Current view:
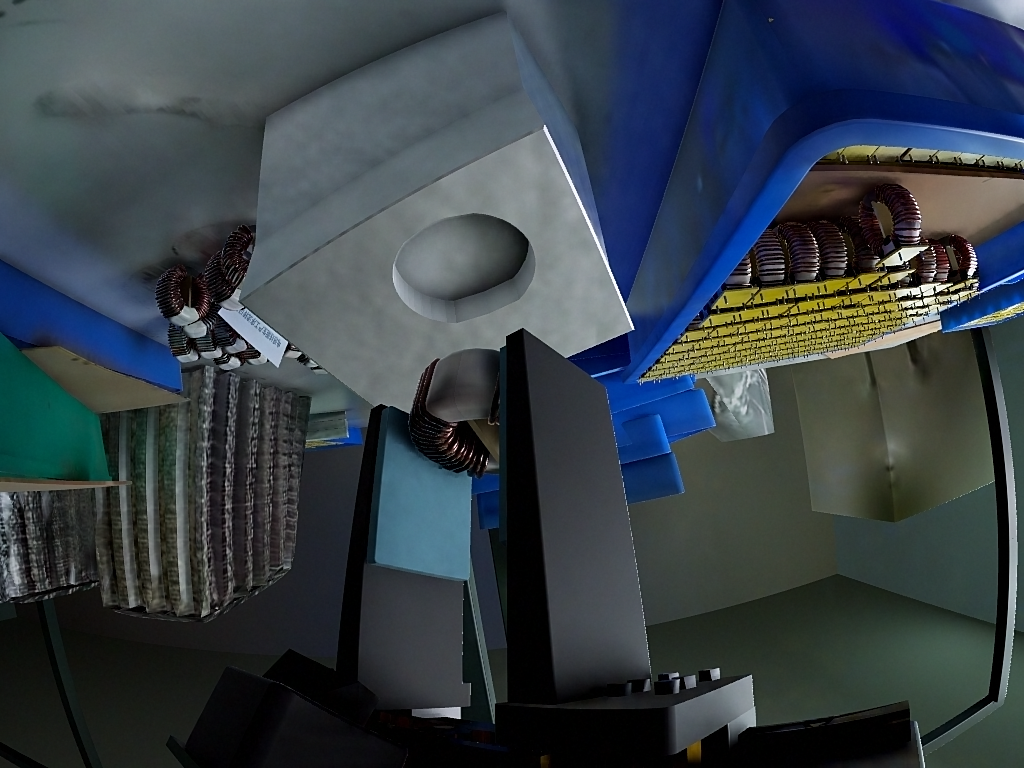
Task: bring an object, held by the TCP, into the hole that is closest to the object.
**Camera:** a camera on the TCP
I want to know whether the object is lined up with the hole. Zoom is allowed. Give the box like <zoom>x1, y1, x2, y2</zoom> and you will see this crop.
<zoom>290, 160, 640, 510</zoom>
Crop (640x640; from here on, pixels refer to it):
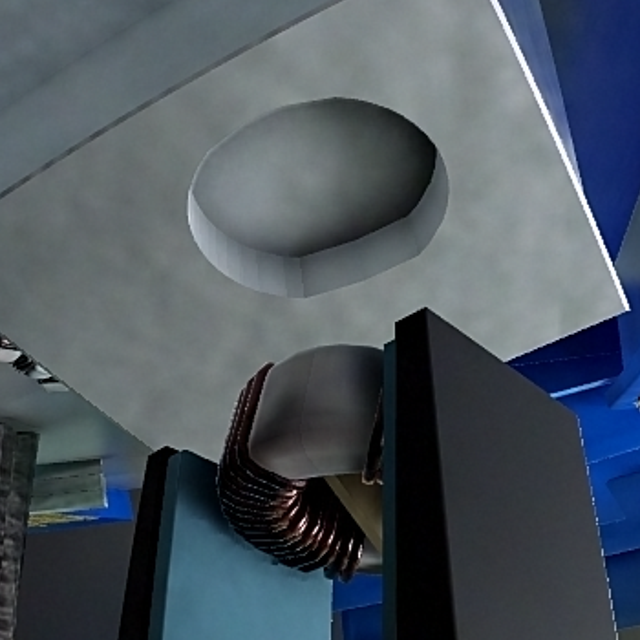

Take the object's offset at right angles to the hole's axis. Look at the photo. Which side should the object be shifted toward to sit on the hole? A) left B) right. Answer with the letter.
A

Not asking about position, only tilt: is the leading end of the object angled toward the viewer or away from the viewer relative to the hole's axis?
away

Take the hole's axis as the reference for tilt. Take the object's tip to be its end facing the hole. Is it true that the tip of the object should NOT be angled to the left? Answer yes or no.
no

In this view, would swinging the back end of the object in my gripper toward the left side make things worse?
Yes

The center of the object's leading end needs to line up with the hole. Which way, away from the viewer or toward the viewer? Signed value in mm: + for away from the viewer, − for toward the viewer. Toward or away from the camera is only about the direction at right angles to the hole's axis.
-4.8

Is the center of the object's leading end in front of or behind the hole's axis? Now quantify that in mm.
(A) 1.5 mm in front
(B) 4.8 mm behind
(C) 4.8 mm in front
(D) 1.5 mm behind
B

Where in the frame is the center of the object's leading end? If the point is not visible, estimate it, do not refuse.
(373, 419)

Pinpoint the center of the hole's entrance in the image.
(319, 206)

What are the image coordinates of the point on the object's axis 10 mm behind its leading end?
(364, 481)

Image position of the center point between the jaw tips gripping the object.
(352, 443)

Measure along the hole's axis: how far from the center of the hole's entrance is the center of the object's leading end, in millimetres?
38.8 mm

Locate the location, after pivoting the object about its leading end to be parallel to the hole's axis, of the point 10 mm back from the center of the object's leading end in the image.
(385, 481)

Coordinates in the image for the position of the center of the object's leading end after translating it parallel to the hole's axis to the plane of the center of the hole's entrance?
(338, 226)

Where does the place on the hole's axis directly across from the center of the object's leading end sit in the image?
(351, 401)
